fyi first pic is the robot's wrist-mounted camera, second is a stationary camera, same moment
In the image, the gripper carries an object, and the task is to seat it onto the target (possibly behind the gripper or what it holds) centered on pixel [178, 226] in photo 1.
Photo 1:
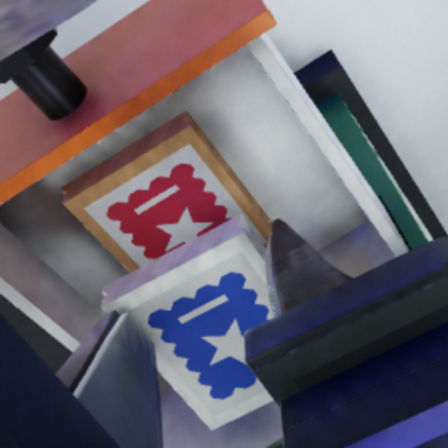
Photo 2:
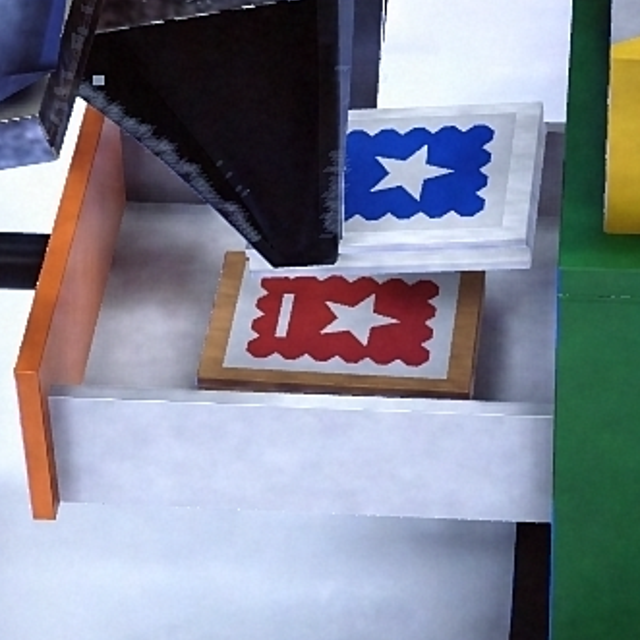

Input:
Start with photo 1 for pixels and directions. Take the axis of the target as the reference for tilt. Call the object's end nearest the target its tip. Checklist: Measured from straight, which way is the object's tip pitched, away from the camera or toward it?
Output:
The tip is pitched 5° away from the camera.

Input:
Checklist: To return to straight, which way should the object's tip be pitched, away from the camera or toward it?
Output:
The tip should be pitched 5° toward the camera.

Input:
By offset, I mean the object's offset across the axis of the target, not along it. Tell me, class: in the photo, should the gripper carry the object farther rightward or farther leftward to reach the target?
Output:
It should carry it farther leftward.

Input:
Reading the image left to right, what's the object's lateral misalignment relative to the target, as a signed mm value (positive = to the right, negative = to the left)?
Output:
+4.2 mm

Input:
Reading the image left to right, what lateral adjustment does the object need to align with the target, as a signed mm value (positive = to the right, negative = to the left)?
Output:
-4.2 mm

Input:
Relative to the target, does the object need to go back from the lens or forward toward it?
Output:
Forward toward the lens, 8.3 mm.

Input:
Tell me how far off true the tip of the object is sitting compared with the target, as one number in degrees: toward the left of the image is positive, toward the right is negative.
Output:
-6°

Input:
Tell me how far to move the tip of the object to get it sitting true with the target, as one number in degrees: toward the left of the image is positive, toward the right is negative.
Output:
6°
